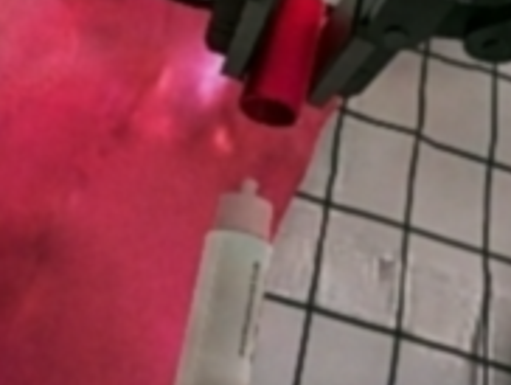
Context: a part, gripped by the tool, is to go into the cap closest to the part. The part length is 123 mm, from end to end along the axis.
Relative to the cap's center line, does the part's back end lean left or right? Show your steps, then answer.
Leading end at [250, 178]
30 mm back along its center line: [227, 304]
If it were straight, that would be at [216, 300]
The difference has a component of 10.8 px right
At about 4.59 px/mm, that's 10.8 / 4.59 = 2.4 mm
Its back end leans asin(2.4 / 30) = 5° that way, so its leading end points left
=> right

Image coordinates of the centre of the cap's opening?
[268, 112]

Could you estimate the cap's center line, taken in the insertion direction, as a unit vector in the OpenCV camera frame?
[0.29, -0.85, 0.43]

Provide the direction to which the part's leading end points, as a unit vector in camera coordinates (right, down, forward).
[0.22, -0.89, 0.41]

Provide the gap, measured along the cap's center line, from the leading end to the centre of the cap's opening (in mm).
19.0 mm

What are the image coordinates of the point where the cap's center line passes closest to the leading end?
[249, 179]

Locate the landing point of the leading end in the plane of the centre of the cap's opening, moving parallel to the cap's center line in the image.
[269, 111]
